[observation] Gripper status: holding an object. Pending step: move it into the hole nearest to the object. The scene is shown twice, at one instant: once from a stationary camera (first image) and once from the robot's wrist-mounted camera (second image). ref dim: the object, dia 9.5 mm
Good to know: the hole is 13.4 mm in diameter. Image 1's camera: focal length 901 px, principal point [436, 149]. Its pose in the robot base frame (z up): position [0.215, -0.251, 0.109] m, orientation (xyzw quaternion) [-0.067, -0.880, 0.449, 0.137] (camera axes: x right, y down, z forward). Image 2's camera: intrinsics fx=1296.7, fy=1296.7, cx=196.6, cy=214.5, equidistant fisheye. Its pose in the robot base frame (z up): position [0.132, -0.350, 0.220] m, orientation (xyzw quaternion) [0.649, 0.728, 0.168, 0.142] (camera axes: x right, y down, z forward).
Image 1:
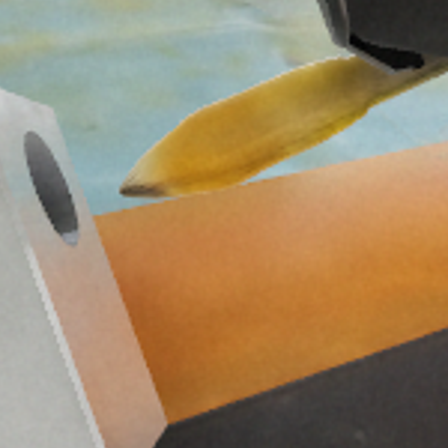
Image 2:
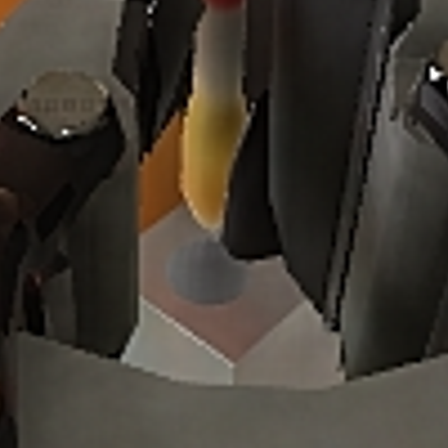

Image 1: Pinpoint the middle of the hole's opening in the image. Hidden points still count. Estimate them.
[52, 188]
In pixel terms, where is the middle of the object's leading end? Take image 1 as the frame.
[117, 193]
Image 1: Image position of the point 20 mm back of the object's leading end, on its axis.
[281, 120]
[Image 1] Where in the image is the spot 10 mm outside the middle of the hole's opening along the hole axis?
[142, 157]
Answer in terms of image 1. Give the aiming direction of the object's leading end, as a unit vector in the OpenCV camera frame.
[-0.91, 0.42, -0.08]
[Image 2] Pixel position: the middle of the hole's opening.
[208, 271]
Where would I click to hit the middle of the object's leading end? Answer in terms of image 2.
[211, 229]
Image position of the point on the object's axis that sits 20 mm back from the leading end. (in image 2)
[215, 145]
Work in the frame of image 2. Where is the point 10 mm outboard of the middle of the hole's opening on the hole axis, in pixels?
[210, 227]
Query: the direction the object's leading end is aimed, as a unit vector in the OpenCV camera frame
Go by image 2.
[-0.02, 0.61, 0.80]
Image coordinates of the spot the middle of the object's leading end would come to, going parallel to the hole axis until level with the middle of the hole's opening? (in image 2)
[210, 255]
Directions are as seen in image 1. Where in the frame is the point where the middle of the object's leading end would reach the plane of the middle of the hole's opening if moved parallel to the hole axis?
[66, 211]
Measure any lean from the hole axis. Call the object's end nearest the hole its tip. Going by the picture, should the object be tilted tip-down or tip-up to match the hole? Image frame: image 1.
tip-up
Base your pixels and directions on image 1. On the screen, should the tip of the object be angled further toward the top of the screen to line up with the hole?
Yes
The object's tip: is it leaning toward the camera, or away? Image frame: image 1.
away
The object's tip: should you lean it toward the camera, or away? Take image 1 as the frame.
toward
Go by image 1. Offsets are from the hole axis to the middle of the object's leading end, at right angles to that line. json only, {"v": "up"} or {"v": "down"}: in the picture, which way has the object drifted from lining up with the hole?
{"v": "down"}
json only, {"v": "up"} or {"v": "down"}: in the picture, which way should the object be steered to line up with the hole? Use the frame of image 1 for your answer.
{"v": "up"}
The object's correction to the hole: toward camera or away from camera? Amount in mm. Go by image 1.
Toward camera, 1.9 mm.
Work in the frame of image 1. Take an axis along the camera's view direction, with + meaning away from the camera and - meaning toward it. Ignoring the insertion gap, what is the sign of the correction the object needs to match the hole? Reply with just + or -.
-
